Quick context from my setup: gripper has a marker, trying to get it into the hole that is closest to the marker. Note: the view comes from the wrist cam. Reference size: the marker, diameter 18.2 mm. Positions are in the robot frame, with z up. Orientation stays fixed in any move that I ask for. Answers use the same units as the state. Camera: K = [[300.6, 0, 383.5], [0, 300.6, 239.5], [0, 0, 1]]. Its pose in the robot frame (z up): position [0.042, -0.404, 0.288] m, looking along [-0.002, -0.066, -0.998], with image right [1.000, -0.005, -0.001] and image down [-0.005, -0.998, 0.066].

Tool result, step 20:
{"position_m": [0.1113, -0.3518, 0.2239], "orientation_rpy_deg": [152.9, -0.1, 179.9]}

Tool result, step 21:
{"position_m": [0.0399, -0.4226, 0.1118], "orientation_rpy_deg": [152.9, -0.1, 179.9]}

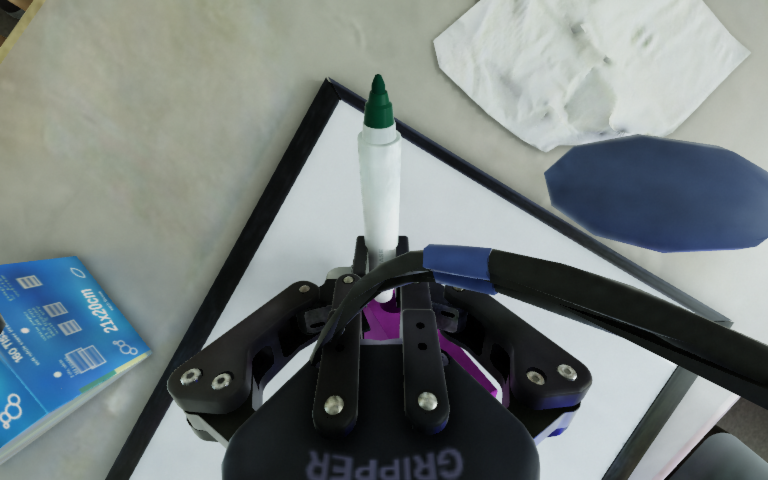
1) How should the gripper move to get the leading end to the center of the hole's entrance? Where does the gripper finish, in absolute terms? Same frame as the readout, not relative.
[0.0473, -0.4273, 0.1141]
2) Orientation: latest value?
[152.9, -0.1, 179.9]
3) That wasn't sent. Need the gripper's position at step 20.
[0.1113, -0.3518, 0.2239]
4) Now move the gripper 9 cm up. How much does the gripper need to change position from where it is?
[0.0000, 0.0000, 0.0900]
